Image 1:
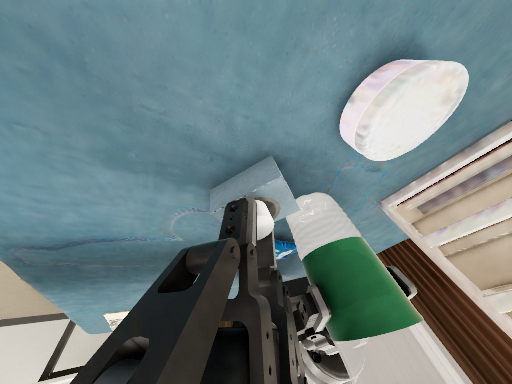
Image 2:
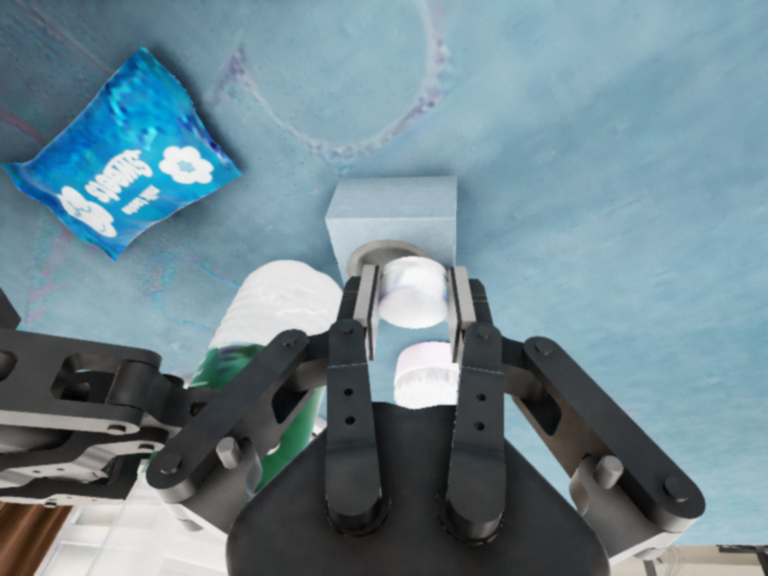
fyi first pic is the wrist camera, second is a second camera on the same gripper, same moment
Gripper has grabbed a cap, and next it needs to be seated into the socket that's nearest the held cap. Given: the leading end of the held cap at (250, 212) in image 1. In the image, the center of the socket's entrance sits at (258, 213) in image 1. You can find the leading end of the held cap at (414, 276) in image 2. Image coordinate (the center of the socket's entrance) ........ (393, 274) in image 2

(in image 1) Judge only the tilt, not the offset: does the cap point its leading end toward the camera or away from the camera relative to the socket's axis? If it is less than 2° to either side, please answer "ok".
away
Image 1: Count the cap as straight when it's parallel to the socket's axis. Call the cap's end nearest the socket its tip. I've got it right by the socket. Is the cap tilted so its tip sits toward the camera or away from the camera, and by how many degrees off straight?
Tip away from the camera, 5°
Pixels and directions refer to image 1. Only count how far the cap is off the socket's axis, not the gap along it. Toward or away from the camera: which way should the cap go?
Away from the camera
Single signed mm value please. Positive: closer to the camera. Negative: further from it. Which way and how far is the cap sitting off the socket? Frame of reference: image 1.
8.5
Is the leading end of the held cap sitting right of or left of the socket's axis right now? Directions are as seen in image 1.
left
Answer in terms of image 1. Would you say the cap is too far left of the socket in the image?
Yes
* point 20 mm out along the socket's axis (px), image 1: (262, 232)
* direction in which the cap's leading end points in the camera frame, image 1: [-0.24, -0.62, 0.75]
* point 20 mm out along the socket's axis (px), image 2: (387, 307)
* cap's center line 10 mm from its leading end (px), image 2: (413, 294)
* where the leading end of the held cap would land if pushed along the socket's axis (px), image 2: (414, 270)
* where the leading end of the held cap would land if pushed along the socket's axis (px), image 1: (250, 209)
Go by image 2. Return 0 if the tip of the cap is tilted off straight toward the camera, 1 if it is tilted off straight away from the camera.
0
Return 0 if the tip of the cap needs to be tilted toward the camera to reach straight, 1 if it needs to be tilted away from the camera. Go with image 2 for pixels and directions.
1
